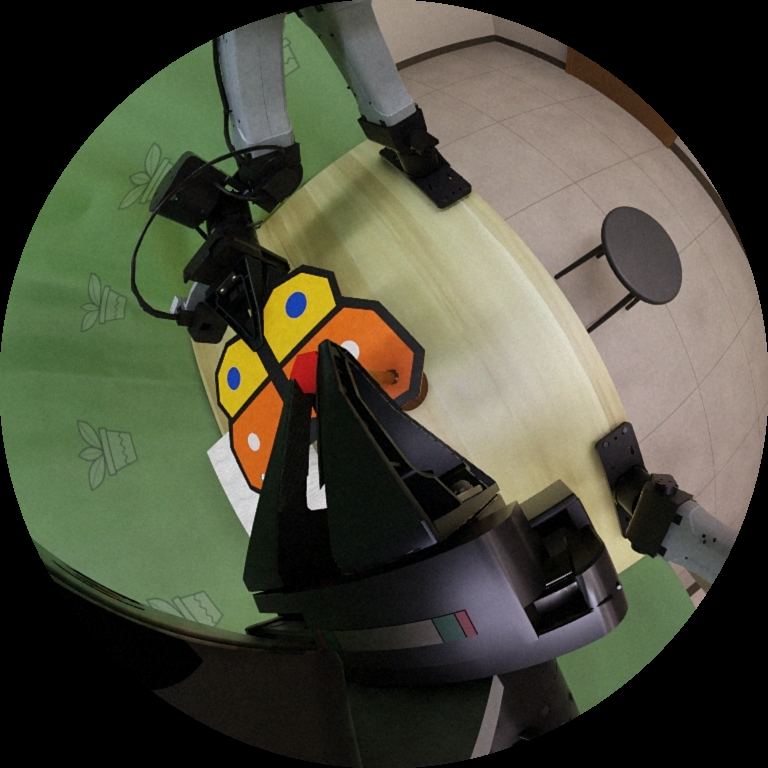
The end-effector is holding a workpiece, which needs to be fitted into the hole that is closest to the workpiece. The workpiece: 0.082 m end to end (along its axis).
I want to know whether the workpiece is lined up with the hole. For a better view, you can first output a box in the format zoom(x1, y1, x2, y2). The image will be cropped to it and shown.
zoom(330, 330, 430, 430)
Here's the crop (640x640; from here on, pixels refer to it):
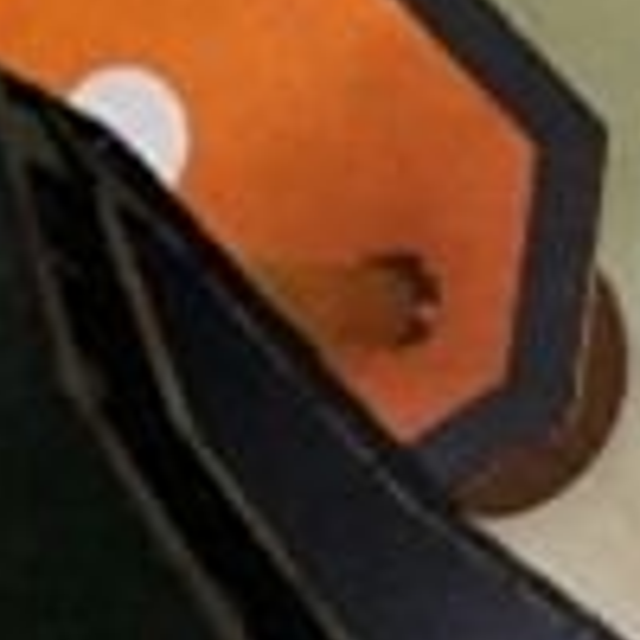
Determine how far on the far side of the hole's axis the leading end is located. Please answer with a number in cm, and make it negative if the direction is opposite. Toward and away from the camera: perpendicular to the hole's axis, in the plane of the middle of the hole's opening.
+0.07
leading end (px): (381, 307)
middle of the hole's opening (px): (390, 302)
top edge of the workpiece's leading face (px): (380, 267)
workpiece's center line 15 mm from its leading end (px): (321, 303)
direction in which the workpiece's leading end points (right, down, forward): [0.39, 0.00, 0.92]
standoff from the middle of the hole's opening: 0.07 cm
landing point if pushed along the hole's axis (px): (383, 307)
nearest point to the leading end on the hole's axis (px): (388, 302)
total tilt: 4°
